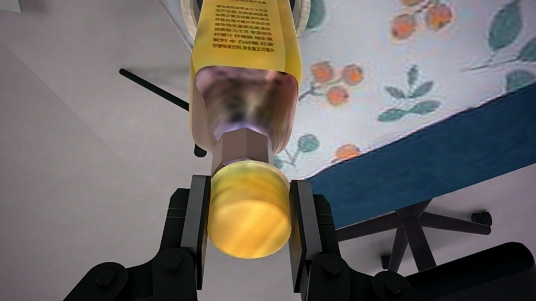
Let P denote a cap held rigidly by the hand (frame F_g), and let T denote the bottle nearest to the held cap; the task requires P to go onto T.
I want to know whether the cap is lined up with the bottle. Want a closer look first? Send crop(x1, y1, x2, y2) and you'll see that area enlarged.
crop(210, 120, 350, 260)
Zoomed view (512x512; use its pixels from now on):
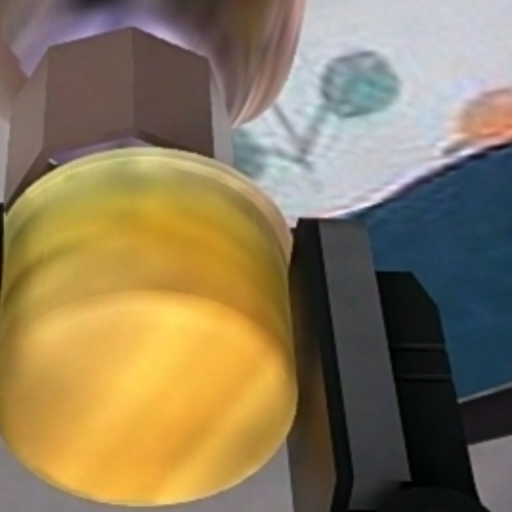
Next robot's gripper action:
Shift the cap 3 mm left and 2 mm farther from the camera. Then slide it straight on.
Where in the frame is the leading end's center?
[145, 260]
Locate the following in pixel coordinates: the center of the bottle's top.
[121, 216]
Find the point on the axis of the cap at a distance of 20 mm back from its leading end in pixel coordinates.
[145, 398]
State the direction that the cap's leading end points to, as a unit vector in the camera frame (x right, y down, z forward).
[-0.03, -0.62, 0.79]
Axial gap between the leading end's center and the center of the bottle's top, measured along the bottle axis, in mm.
9 mm
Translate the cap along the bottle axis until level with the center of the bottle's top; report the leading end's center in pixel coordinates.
[144, 203]
